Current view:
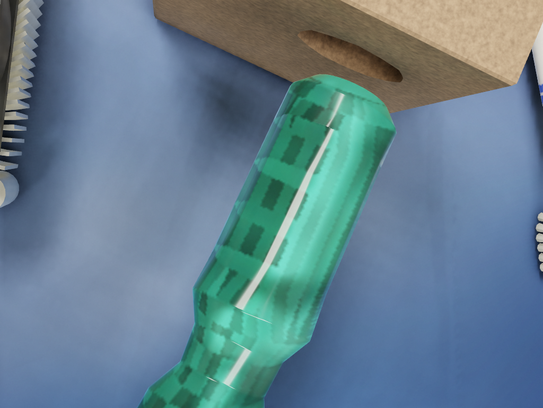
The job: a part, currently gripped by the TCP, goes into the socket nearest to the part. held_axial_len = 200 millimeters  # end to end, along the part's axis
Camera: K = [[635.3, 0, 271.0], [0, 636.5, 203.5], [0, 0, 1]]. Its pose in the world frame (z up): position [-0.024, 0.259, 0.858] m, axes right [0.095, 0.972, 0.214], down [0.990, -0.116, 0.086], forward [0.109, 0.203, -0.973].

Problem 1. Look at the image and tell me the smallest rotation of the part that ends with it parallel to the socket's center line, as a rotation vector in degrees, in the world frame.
[4, 7, 3]

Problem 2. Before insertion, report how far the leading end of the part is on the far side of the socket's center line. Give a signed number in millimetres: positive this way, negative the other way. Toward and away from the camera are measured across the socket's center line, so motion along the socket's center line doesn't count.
-8.1

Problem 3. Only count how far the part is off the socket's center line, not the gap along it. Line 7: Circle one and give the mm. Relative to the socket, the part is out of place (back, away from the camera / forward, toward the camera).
Forward, toward the camera, 8.1 mm

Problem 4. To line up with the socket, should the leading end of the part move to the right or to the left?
left

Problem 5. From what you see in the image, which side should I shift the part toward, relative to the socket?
The left

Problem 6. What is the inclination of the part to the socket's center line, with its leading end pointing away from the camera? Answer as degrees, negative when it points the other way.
8

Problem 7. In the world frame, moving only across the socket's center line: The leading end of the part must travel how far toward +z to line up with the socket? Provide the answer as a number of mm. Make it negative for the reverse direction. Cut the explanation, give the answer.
-8.6
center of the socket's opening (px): [351, 57]
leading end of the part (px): [350, 93]
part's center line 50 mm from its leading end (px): [255, 312]
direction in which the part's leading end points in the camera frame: [0.40, -0.90, 0.15]
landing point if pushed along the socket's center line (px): [367, 53]
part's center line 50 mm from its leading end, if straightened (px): [258, 310]
